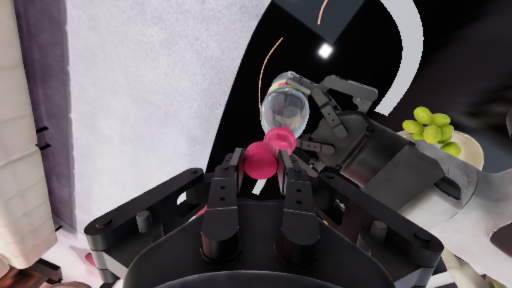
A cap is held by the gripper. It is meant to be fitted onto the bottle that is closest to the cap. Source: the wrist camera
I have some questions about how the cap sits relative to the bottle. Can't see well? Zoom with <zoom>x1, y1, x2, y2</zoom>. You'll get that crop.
<zoom>210, 110, 320, 220</zoom>
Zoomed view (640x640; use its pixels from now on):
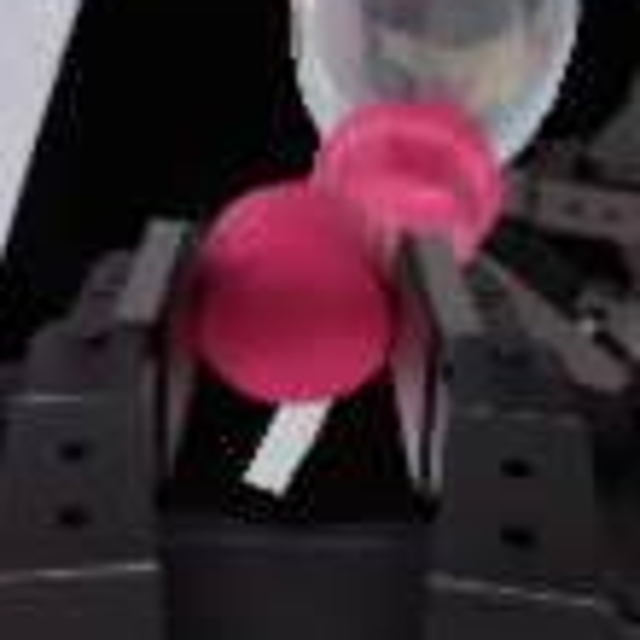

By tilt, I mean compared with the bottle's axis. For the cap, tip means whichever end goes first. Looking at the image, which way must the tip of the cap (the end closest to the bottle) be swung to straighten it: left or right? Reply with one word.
right

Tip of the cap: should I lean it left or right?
Right.
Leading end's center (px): (297, 271)
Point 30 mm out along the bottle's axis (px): (378, 363)
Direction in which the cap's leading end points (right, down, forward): [0.04, -0.43, 0.90]

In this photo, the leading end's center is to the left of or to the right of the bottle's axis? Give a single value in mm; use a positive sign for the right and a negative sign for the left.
-14.0

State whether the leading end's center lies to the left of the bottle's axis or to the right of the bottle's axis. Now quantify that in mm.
14.0 mm left

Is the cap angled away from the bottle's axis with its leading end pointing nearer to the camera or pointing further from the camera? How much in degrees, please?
7° further
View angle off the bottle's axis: 34°

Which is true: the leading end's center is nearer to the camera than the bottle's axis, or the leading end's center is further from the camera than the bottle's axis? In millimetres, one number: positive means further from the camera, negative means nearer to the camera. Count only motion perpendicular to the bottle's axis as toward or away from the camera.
5.3

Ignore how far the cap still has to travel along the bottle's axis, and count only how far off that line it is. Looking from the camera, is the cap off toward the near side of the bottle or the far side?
Far side
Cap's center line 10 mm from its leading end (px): (296, 305)
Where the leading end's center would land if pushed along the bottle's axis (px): (303, 248)
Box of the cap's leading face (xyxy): [199, 182, 395, 353]
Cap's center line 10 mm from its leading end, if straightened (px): (286, 310)
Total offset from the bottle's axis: 15.0 mm
